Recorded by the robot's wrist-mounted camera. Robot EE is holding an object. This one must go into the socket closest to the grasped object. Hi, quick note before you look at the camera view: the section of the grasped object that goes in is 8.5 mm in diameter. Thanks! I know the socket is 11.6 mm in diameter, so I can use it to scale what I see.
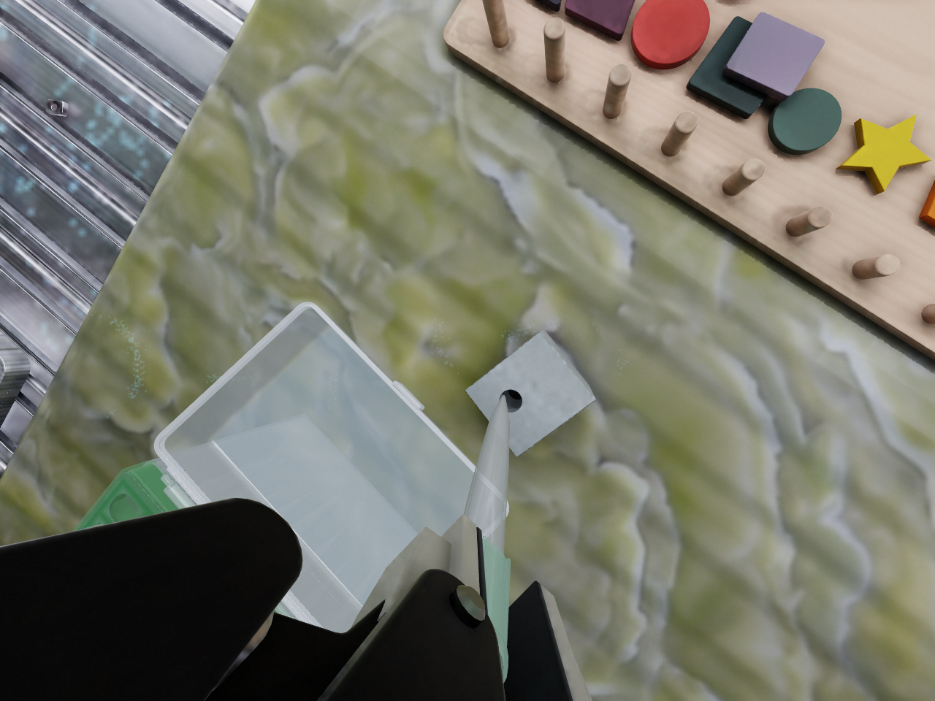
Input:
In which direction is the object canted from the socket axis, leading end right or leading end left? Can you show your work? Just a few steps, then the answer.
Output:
Leading end at [503, 397]
50 mm back along its center line: [497, 434]
If it were straight, that would be at [486, 417]
The difference has a component of 10.5 px right
At about 2.6 px/mm, that's 10.5 / 2.6 = 4.0 mm
Its back end leans asin(4.0 / 50) = 5° that way, so its leading end points left
So: Left
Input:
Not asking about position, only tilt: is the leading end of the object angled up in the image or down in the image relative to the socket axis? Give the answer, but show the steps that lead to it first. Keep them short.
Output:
Leading end at [503, 397]
50 mm back along its center line: [497, 434]
If it were straight, that would be at [486, 417]
The difference has a component of 16.7 px down in the image
At about 2.59 px/mm, that's 16.7 / 2.59 = 6.4 mm
Its back end leans asin(6.4 / 50) = 7° that way, so its leading end points up in the image
So: Up
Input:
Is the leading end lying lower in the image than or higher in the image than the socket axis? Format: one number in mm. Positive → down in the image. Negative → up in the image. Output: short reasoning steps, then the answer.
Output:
Leading end at [503, 397], socket at [510, 400]
Gap along the axis ≈ 5.4 mm
Pushed straight in, it lands at [504, 395]
Its miss has a component of 5.5 px up in the image
Scale that way ≈ 1.98 px/mm
Offset = 5.5 / 1.98 = 2.8 mm
So: -2.8
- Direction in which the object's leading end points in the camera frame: [0.12, -0.19, 0.97]
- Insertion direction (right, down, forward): [0.20, -0.06, 0.98]
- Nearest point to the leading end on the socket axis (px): [509, 402]
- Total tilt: 9°
